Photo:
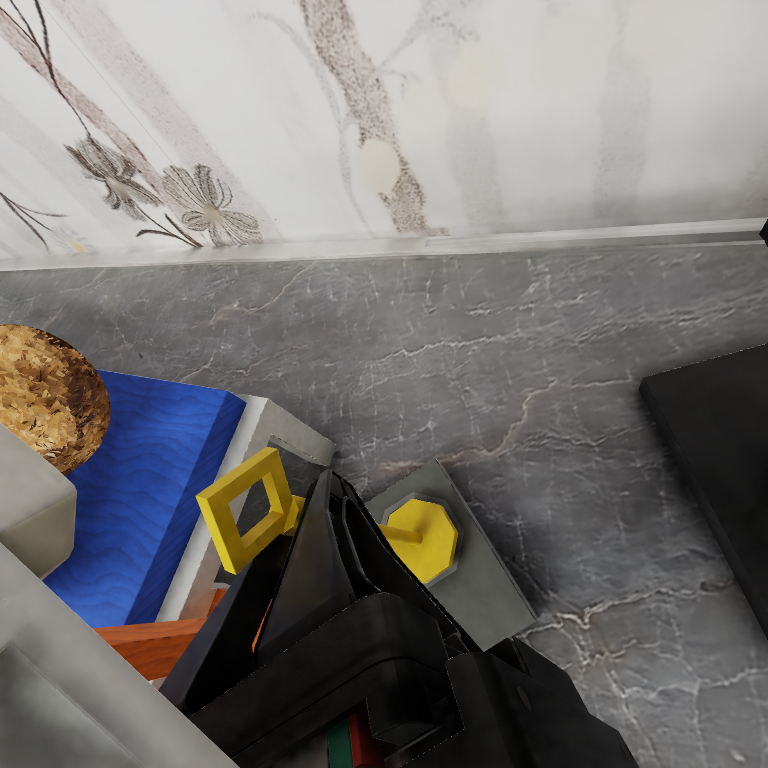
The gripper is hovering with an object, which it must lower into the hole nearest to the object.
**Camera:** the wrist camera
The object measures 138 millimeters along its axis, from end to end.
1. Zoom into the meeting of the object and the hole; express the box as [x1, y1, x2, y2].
[220, 390, 530, 700]
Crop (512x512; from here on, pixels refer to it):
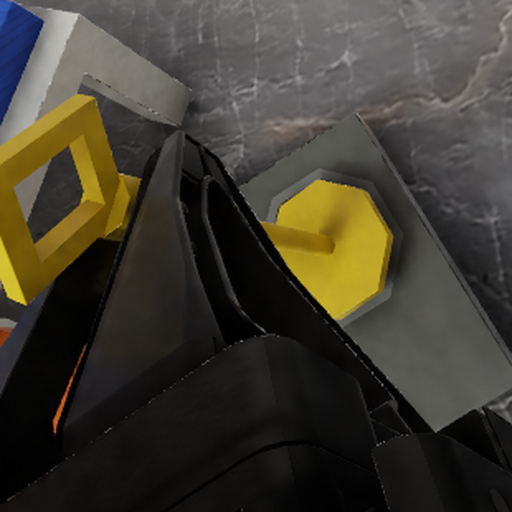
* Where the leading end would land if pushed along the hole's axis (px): (336, 248)
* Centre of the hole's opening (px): (327, 245)
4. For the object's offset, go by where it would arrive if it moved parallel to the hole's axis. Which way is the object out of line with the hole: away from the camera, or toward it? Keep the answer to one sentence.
It is out of line toward the camera.
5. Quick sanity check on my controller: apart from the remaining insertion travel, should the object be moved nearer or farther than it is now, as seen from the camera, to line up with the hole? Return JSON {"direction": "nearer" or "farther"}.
{"direction": "farther"}
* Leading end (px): (332, 247)
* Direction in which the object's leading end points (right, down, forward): [0.48, 0.38, 0.79]
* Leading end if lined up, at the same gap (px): (323, 243)
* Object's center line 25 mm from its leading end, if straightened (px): (308, 238)
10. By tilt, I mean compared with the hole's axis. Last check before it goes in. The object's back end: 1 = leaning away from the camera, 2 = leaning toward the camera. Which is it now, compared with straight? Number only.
1
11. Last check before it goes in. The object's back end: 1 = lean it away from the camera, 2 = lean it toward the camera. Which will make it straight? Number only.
2
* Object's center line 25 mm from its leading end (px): (296, 240)
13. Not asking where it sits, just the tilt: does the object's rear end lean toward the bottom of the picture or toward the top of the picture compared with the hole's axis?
Down
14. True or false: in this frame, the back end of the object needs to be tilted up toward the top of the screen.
True
